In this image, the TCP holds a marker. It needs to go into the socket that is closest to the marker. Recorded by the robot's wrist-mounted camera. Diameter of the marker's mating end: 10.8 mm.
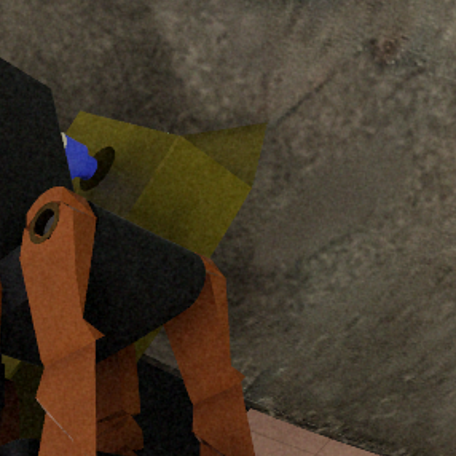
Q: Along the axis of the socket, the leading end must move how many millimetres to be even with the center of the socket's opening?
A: 2 mm
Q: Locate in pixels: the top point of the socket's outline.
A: (112, 146)
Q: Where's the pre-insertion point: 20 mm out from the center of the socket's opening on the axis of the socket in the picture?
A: (40, 130)
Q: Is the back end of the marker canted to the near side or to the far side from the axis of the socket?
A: Near side
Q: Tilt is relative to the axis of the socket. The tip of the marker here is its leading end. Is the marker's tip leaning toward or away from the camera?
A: It's leaning away from the camera.
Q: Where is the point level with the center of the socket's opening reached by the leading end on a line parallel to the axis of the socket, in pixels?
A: (93, 171)
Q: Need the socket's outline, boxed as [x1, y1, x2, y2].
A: [79, 146, 114, 190]
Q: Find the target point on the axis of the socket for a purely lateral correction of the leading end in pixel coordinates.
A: (93, 165)
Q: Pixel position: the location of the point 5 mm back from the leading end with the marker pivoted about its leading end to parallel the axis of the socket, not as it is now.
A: (75, 159)
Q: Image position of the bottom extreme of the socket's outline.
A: (81, 190)
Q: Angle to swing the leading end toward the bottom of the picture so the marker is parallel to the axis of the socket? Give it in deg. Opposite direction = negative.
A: 6
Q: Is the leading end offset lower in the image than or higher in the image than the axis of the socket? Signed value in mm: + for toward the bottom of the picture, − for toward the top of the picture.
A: 1
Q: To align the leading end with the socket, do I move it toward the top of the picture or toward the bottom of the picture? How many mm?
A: 1 mm up
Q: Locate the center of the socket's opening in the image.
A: (97, 168)
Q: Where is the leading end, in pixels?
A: (89, 169)
